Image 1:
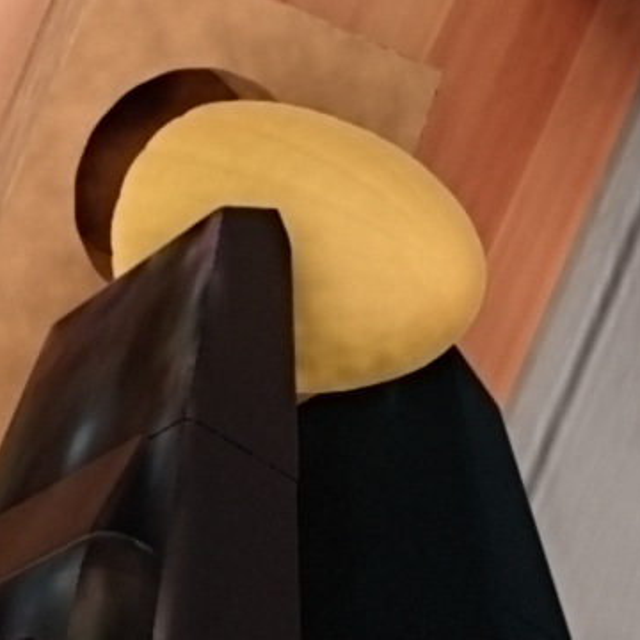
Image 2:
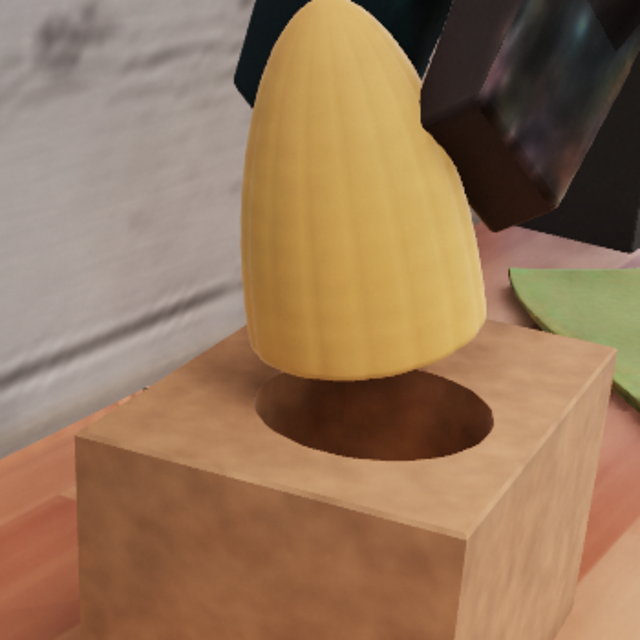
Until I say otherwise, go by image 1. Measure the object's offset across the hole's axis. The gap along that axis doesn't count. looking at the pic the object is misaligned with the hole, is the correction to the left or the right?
to the left
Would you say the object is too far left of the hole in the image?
No
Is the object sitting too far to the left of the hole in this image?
No
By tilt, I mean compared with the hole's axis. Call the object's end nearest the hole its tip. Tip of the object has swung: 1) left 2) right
1
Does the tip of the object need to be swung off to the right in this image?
Yes.
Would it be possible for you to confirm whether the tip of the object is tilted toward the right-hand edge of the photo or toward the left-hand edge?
It is tilted toward the left-hand edge.
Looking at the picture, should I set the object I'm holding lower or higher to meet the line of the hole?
higher
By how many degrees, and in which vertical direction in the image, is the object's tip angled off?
7° down
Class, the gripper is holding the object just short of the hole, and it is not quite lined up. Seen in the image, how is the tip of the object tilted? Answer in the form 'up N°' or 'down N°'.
down 7°
